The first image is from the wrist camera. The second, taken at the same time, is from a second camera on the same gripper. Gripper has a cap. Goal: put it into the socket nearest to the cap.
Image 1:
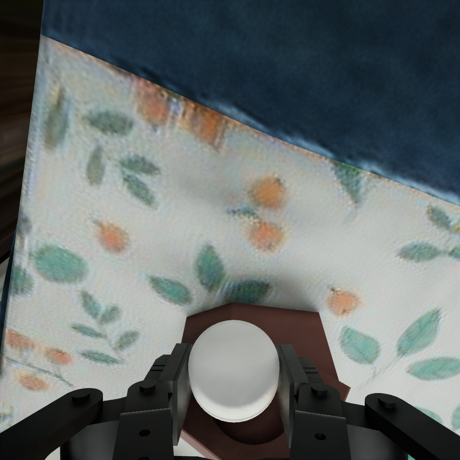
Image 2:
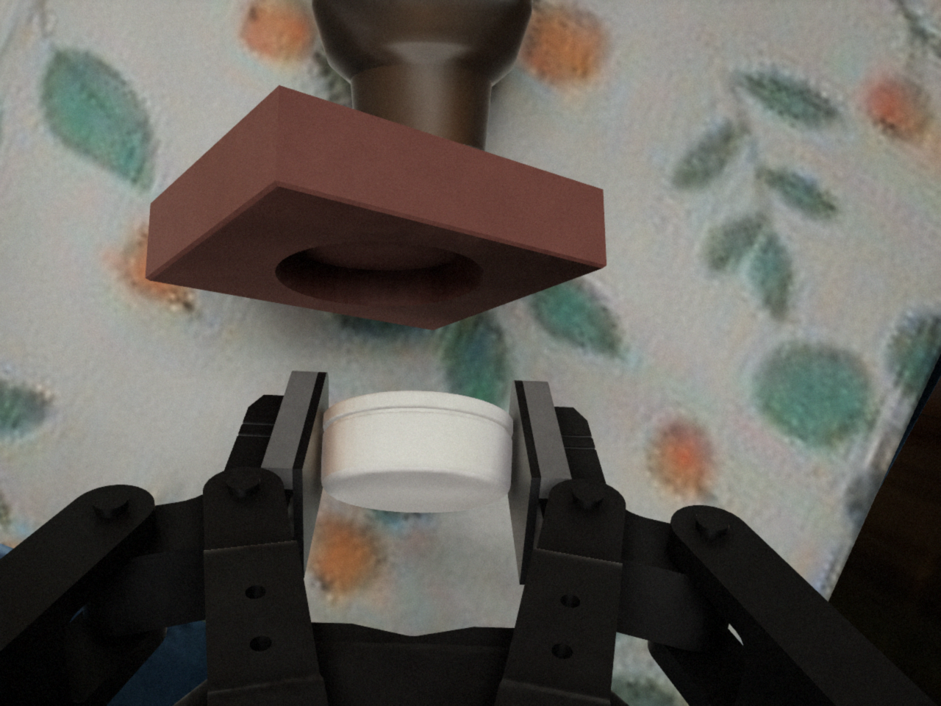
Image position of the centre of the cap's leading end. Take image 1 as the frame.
(234, 372)
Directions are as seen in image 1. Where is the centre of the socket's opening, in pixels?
(252, 395)
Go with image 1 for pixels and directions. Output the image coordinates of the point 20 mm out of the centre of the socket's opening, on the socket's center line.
(252, 376)
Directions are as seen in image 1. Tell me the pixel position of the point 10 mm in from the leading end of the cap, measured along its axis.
(233, 365)
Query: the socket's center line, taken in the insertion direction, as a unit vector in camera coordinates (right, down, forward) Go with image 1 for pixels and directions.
[0.05, 0.75, 0.66]
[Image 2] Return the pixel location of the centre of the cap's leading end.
(418, 422)
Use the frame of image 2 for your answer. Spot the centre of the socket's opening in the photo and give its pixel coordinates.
(381, 277)
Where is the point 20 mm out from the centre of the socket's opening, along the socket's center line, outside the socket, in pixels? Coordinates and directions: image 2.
(380, 371)
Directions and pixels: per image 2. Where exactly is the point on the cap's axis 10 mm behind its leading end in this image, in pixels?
(416, 471)
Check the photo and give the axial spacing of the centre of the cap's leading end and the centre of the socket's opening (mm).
30.9
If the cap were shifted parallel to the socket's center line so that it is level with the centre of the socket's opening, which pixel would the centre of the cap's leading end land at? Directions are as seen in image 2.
(418, 272)
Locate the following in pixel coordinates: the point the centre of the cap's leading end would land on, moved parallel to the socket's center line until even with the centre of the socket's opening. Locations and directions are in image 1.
(236, 402)
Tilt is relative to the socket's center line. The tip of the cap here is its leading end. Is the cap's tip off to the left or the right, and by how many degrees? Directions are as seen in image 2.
The right, 2°
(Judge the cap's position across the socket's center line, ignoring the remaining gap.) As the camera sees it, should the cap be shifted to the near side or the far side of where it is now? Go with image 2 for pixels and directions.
the far side
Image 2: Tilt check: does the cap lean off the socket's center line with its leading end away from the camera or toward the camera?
Away
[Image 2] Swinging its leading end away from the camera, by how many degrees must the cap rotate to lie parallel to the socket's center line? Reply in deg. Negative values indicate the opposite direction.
-9
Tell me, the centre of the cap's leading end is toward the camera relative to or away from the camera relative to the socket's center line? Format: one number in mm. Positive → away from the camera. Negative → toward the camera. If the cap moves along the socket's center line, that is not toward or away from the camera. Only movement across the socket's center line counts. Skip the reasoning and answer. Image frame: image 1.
-3.4
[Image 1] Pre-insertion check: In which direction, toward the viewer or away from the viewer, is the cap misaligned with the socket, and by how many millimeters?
Toward the viewer, 3.4 mm
